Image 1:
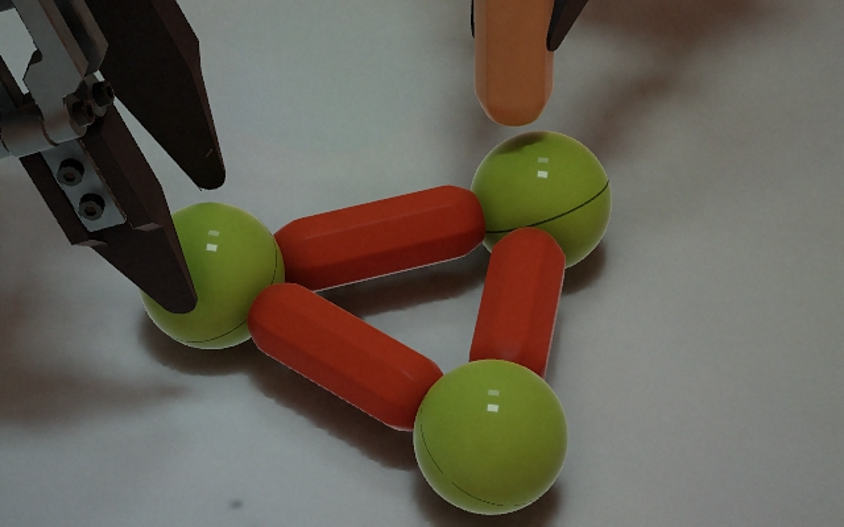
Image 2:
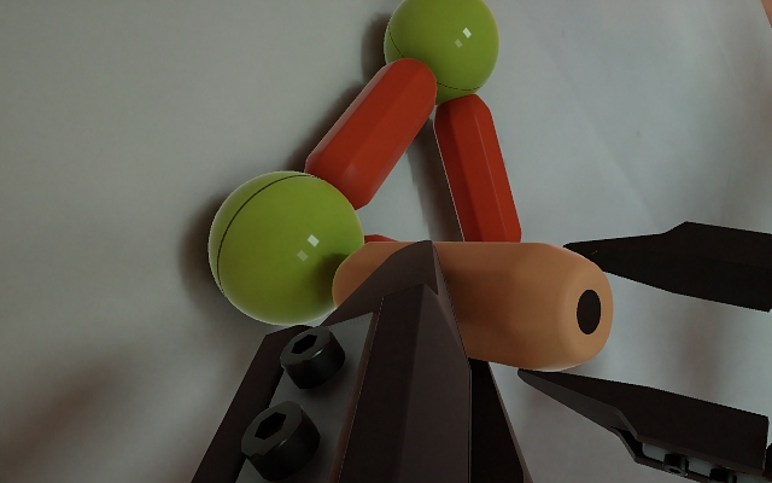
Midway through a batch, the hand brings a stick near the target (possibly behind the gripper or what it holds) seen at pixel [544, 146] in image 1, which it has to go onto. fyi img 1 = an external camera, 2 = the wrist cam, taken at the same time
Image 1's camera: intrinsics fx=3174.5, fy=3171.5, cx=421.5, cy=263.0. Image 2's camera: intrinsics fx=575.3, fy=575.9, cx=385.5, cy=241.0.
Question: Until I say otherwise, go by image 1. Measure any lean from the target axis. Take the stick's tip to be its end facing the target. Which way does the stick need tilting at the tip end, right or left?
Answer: Left

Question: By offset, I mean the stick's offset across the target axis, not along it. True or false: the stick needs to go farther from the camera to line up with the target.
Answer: False

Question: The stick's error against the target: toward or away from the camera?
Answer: Away

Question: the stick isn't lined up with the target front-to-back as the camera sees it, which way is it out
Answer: back, away from the camera

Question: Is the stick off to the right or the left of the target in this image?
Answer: The left

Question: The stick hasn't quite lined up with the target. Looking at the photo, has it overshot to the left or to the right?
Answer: It has overshot to the left.

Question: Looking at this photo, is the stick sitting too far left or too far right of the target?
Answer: It's sitting too far left.

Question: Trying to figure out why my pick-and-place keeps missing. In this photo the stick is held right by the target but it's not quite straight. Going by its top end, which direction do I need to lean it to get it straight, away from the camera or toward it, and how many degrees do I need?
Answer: Toward the camera, 6.0°

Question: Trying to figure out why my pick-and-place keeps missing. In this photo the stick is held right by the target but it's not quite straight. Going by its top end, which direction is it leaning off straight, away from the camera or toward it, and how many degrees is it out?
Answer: Away from the camera, 6.0°

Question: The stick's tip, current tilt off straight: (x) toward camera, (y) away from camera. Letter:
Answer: x
